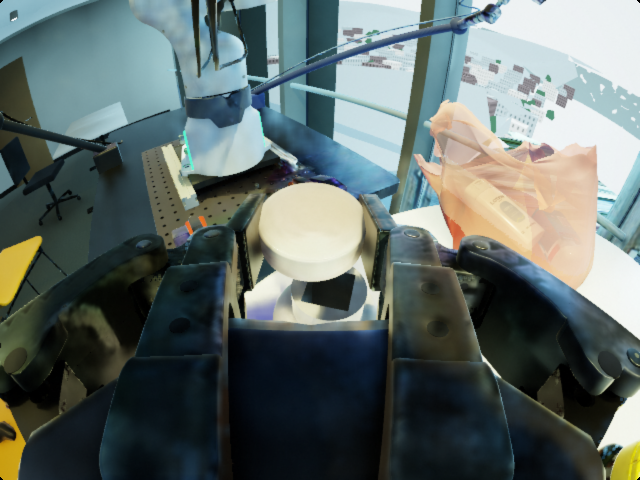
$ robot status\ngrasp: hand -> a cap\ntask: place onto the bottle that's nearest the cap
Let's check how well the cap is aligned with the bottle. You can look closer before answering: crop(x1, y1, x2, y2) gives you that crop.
crop(240, 160, 450, 370)
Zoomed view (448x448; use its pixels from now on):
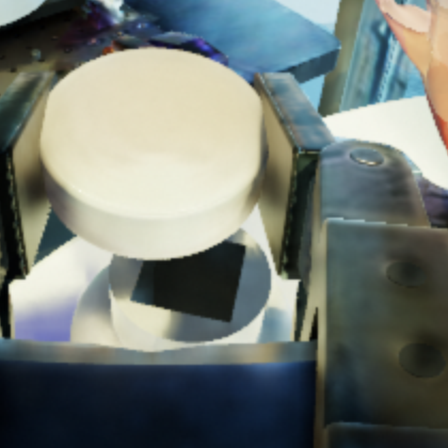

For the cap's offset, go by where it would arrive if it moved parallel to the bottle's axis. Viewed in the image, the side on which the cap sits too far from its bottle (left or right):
Left

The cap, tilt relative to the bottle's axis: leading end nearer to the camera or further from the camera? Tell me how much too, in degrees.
further, 7 degrees

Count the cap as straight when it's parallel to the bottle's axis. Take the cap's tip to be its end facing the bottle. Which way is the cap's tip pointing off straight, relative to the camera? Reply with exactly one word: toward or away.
away

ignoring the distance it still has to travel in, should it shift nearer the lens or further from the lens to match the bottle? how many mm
nearer the lens, 2.6 mm

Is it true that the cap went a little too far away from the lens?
Yes

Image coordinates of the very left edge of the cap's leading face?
(45, 161)

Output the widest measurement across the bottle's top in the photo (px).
162 px

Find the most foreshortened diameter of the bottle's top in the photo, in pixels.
128 px

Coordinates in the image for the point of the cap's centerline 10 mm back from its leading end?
(153, 128)

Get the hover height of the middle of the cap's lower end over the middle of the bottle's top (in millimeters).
27.5 mm

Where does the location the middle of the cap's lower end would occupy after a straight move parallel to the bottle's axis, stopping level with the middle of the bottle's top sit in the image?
(152, 260)

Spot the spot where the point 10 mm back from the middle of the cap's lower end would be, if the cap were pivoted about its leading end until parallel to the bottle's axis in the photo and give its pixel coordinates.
(153, 123)
